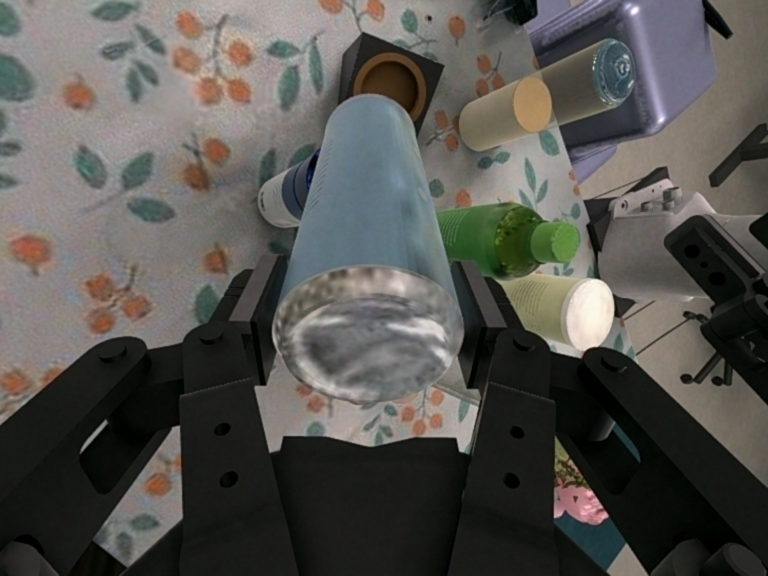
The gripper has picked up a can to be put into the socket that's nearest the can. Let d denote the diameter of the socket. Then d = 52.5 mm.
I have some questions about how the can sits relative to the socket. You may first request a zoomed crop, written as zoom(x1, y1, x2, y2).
zoom(110, 0, 570, 460)
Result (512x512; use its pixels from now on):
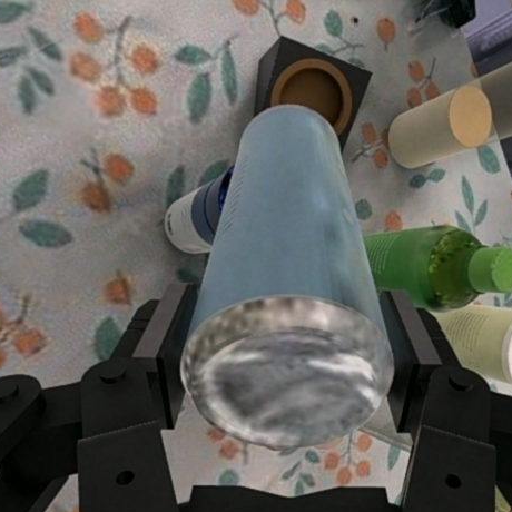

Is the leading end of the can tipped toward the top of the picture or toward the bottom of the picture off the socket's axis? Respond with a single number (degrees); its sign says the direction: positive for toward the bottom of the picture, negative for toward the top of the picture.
-8

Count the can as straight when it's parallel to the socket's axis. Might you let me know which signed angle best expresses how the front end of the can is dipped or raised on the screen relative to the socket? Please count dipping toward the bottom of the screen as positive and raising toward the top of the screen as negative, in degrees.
-8°

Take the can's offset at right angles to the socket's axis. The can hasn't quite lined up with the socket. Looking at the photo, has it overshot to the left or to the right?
It has overshot to the left.

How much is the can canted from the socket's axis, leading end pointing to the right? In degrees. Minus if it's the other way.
1

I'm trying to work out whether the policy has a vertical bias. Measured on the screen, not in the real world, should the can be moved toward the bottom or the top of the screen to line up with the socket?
Top

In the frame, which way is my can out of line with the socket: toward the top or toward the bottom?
bottom

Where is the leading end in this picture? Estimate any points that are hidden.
[289, 157]

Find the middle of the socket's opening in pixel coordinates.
[311, 105]

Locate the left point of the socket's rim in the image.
[278, 105]

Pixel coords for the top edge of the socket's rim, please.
[311, 67]

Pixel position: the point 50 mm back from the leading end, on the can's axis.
[289, 205]

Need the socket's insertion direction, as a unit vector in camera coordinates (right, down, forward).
[-0.04, -0.56, 0.83]

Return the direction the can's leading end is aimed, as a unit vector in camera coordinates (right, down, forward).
[-0.02, -0.67, 0.74]

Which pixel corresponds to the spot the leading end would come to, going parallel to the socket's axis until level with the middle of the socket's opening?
[287, 109]

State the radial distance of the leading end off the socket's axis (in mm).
19.0 mm
